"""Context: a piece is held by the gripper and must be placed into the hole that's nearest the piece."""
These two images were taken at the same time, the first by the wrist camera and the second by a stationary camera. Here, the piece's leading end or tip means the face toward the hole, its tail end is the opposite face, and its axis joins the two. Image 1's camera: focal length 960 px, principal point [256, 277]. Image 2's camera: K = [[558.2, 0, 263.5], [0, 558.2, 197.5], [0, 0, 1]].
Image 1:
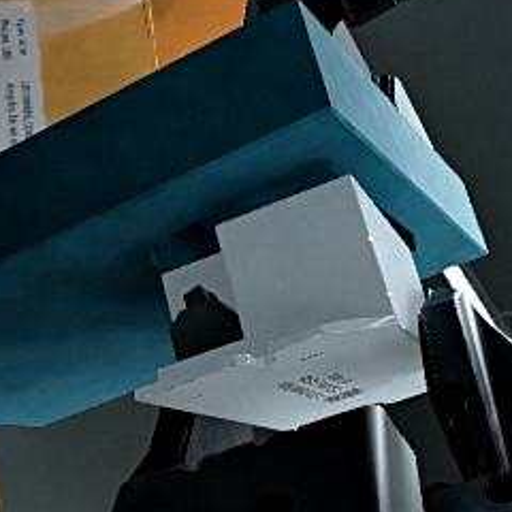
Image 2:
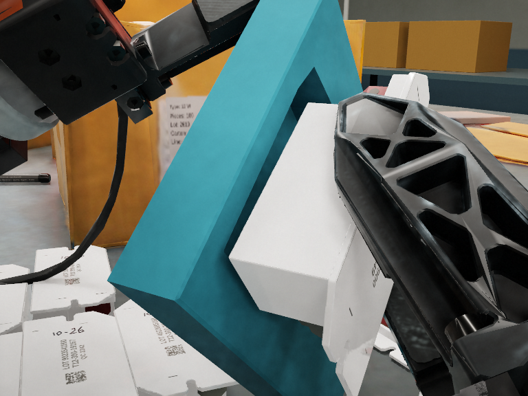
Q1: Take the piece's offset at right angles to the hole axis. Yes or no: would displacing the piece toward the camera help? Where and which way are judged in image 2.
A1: No

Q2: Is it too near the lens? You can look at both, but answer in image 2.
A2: Yes

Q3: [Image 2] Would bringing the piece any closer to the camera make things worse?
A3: Yes

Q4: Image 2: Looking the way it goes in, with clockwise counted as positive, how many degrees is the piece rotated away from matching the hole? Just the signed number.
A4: +6

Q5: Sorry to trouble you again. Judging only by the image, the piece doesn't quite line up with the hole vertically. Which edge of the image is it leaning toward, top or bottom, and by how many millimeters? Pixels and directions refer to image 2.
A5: Bottom, 4.3 mm

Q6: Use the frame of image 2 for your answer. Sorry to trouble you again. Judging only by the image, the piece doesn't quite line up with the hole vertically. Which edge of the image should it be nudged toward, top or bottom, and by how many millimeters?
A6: Top, 4.3 mm

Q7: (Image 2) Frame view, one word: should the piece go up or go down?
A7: up
